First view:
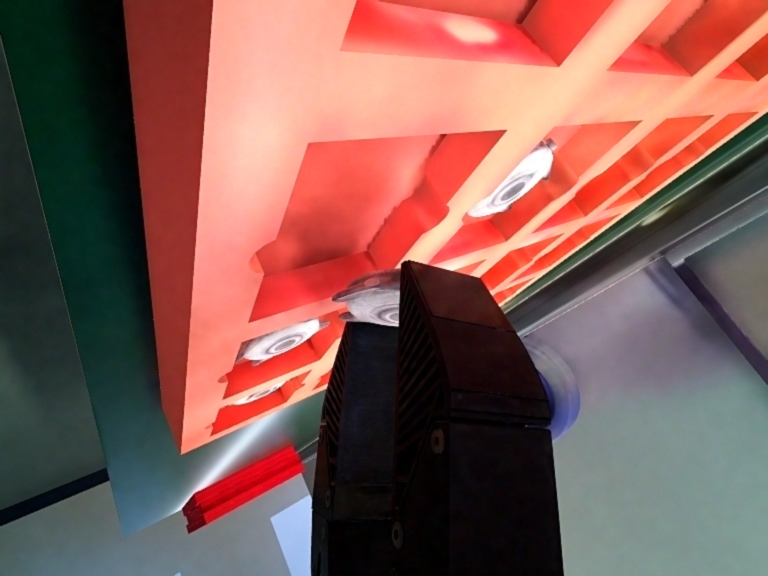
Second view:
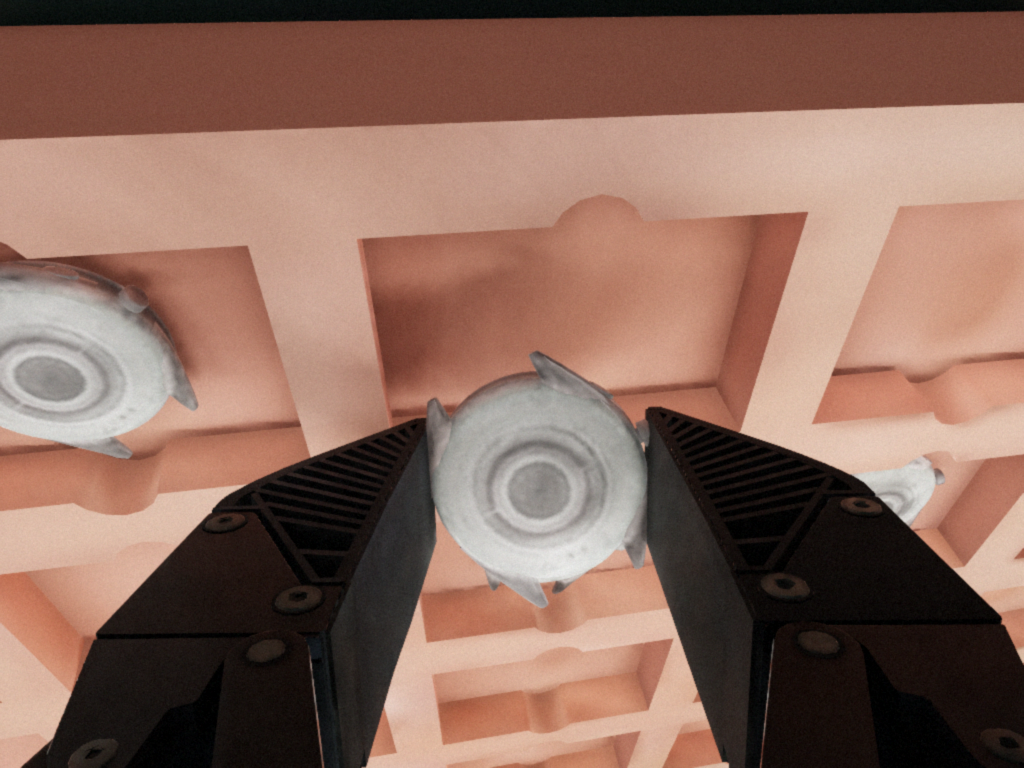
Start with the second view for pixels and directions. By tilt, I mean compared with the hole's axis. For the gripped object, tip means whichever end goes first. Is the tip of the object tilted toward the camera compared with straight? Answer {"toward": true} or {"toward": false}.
{"toward": false}

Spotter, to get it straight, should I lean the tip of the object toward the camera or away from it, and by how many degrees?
Toward the camera, 29°

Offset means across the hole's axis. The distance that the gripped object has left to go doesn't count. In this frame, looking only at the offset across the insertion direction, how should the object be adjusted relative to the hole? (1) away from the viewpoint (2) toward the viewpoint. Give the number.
2

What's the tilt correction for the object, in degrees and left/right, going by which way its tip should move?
4° left

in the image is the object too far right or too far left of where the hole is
too far left

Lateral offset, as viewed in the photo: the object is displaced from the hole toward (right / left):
Left
